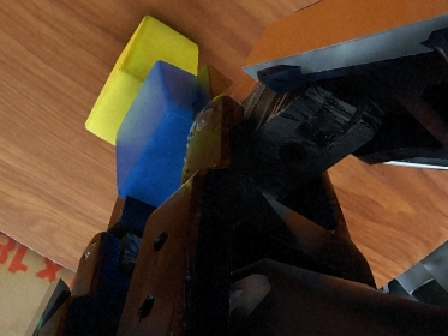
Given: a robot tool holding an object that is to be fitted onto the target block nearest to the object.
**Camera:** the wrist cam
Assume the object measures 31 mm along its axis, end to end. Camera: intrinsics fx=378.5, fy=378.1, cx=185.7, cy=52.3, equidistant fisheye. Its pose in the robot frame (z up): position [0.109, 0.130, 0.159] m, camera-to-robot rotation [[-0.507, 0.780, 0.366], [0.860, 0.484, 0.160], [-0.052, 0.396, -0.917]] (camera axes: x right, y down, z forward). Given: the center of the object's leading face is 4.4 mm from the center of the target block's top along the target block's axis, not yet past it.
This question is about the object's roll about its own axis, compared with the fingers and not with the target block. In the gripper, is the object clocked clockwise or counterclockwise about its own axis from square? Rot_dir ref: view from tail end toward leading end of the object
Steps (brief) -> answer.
Across its leading end, its midline runs from [134, 97] to [216, 130]
Square in the fingers, that would run from [137, 92] to [212, 134]
So it's rolled about 8° counterclockwise
Final answer: counterclockwise

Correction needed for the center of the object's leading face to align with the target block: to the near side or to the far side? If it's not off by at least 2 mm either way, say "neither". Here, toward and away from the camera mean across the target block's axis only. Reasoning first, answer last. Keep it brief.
Leading end at [176, 114], target block at [136, 122]
Gap along the axis ≈ 4.4 mm
Pushed straight on, it lands at [177, 107]
Its miss has a component of 23.2 px to the near side
Scale that way ≈ 2.48 px/mm
Offset = 23.2 / 2.48 = 9.4 mm
Final answer: far side

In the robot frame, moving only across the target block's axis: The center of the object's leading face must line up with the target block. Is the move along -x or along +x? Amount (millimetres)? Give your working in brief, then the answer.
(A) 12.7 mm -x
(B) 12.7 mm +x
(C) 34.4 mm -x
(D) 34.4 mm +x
Move right ≈ -12.3 mm, along [-0.31, 0.95, 0.00]
Move to the far side ≈ 9.4 mm, along [0.95, 0.31, 0.00]
x: -12.3 × -0.31 + 9.4 × 0.95 = 12.7 mm
Final answer: B

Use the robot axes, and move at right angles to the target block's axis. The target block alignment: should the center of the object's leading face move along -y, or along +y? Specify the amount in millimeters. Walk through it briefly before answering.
Move right ≈ -12.3 mm, along [-0.31, 0.95, 0.00]
Move to the far side ≈ 9.4 mm, along [0.95, 0.31, 0.00]
y: -12.3 × 0.95 + 9.4 × 0.31 = -8.8 mm
Final answer: -y, 8.8 mm

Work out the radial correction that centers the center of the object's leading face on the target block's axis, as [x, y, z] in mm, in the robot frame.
[12.7, -8.8, 0.0]

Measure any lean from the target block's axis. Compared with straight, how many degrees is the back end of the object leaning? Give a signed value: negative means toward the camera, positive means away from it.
-5°

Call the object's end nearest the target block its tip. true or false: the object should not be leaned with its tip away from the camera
true

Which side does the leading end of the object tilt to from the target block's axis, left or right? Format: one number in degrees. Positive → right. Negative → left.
-12

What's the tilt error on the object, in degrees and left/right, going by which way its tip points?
12° left

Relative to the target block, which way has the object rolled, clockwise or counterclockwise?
counterclockwise

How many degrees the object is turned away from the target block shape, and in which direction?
3° counterclockwise

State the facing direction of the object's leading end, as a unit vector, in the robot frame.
[0.14, -0.17, -0.98]

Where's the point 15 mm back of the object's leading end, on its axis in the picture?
[184, 141]

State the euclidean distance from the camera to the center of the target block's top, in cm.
13.0 cm

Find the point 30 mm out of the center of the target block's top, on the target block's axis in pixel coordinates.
[119, 181]

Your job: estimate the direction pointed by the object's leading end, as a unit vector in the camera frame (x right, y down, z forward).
[-0.17, -0.36, 0.92]

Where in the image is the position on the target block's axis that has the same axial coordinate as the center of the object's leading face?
[134, 129]

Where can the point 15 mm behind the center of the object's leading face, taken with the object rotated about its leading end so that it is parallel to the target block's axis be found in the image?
[172, 143]
